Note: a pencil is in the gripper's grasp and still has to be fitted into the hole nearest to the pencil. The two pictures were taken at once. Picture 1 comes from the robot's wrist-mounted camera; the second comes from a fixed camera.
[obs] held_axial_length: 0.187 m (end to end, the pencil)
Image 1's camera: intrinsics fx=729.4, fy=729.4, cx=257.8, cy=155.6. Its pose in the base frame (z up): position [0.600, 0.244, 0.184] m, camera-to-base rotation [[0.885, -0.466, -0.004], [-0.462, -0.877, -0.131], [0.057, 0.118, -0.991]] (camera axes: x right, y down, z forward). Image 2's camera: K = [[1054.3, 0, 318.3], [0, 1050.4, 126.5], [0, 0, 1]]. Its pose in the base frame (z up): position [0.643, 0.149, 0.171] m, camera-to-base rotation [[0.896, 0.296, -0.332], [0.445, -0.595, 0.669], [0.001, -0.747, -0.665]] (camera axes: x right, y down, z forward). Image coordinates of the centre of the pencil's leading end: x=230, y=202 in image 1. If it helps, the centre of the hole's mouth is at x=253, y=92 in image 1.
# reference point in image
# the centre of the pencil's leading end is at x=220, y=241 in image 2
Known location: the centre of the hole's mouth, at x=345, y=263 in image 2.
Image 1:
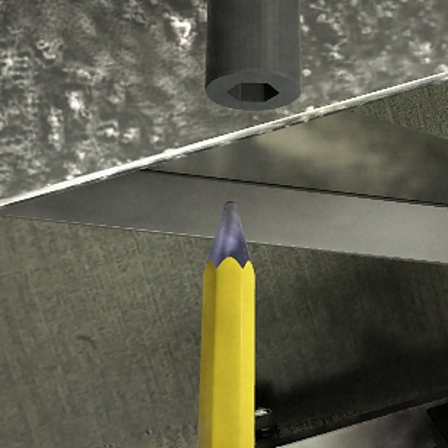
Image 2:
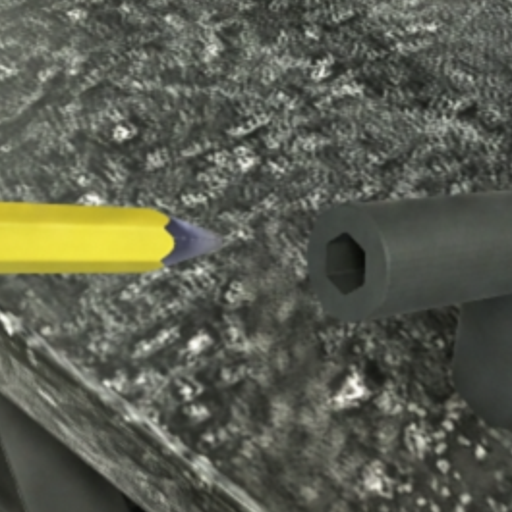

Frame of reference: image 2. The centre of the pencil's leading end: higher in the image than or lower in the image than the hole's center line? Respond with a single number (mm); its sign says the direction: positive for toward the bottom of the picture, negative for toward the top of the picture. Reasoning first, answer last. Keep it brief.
Leading end at x=220, y=241, hole at x=345, y=263
Gap along the axis ≈ 20.4 mm
Pushed straight in, it lands at x=338, y=228
Its miss has a component of 35.2 px toward the top of the picture
Scale that way ≈ 7.22 px/mm
Offset = 35.2 / 7.22 = 4.9 mm
So: -4.9

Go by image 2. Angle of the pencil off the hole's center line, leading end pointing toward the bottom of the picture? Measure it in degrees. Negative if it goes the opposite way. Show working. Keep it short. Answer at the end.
Leading end at x=220, y=241
20 mm back along its center line: x=85, y=239
If it were straight, that would be at x=78, y=256
The difference has a component of 16.5 px toward the top of the picture
At about 8.82 px/mm, that's 16.5 / 8.82 = 1.9 mm
Its rear end leans asin(1.9 / 20) = 5° that way, so its leading end points toward the bottom of the picture
So: +5

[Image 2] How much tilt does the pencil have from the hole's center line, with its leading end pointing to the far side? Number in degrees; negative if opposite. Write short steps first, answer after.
Leading end at x=220, y=241
20 mm back along its center line: x=85, y=239
If it were straight, that would be at x=78, y=256
The difference has a component of 7.1 px to the near side
At about 4.37 px/mm, that's 7.1 / 4.37 = 1.6 mm
Its rear end leans asin(1.6 / 20) = 5° that way, so its leading end points to the far side
So: +5

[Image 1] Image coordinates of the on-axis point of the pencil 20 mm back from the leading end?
x=228, y=331

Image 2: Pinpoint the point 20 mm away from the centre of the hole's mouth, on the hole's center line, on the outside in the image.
x=229, y=279

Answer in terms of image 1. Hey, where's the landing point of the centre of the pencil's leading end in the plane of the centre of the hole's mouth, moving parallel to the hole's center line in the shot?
x=232, y=83
